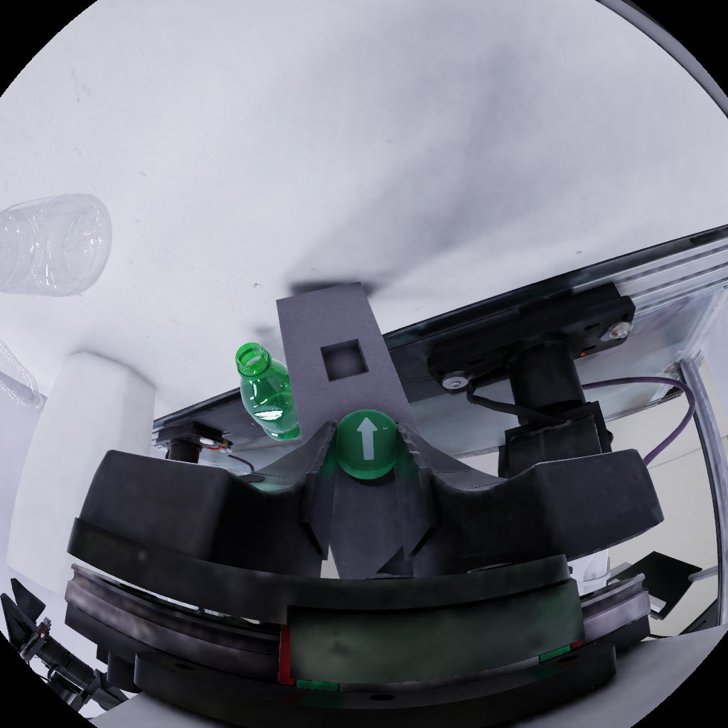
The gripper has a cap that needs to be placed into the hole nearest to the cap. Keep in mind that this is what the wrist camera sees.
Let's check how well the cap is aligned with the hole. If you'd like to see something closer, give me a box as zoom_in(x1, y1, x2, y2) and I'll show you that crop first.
zoom_in(310, 410, 440, 540)
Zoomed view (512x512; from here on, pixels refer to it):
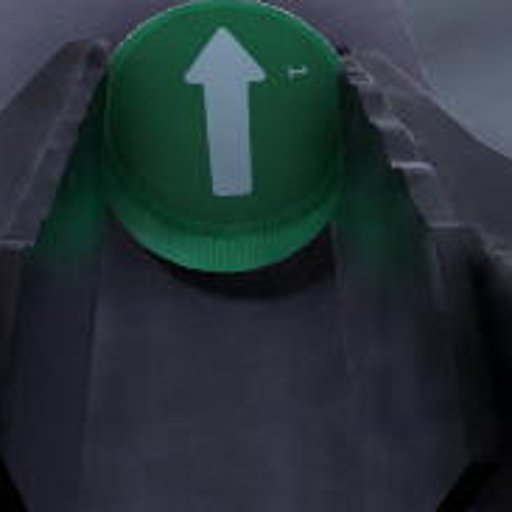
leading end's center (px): (223, 151)
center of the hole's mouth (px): (250, 173)
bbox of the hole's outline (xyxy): [120, 51, 378, 300]
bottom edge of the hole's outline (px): (251, 300)
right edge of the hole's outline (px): (378, 171)
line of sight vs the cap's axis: 21°
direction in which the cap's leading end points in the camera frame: [-0.02, 0.59, 0.81]
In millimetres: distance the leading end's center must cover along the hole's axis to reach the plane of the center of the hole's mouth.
Hard to tell from nearly end-on: about 5 to 23 mm. A look from the side would help.
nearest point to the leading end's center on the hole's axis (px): (255, 141)
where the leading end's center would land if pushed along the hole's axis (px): (221, 182)
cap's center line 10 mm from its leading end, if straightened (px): (225, 129)
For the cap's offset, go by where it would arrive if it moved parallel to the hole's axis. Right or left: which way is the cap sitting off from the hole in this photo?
left
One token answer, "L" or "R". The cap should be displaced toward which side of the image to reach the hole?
R
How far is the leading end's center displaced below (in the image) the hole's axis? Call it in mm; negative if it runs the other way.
1
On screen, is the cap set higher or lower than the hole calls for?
lower
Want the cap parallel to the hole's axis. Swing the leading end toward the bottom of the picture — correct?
no
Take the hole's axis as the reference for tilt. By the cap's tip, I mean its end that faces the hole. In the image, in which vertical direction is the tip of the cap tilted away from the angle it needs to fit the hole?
Down
